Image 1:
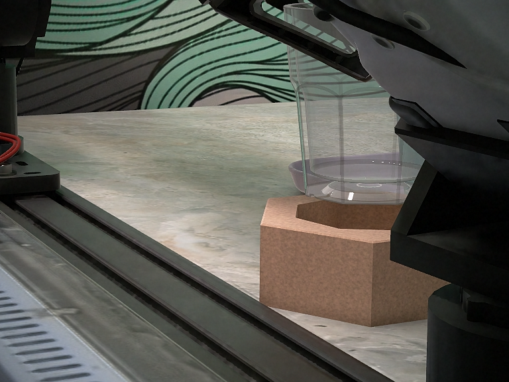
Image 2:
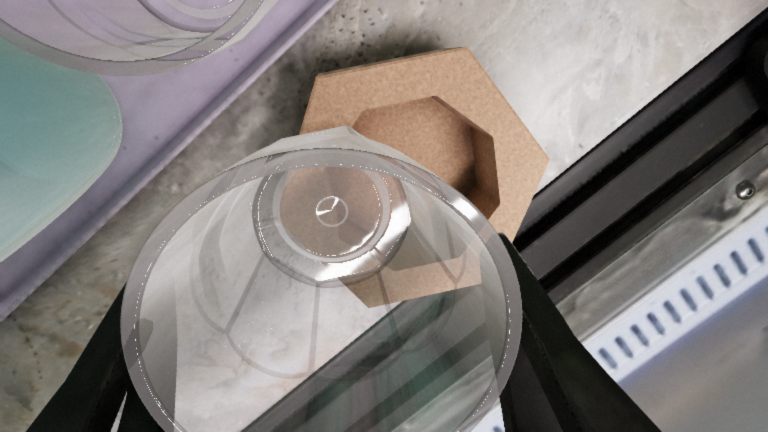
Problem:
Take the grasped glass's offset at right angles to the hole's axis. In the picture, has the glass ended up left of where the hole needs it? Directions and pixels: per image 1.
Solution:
Yes
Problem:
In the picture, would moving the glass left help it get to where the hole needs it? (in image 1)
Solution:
No
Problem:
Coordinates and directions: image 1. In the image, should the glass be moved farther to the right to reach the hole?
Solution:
Yes
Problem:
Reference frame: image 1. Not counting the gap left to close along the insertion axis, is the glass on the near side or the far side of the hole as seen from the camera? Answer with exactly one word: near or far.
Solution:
far
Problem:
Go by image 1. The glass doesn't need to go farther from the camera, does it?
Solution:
No, it doesn't.
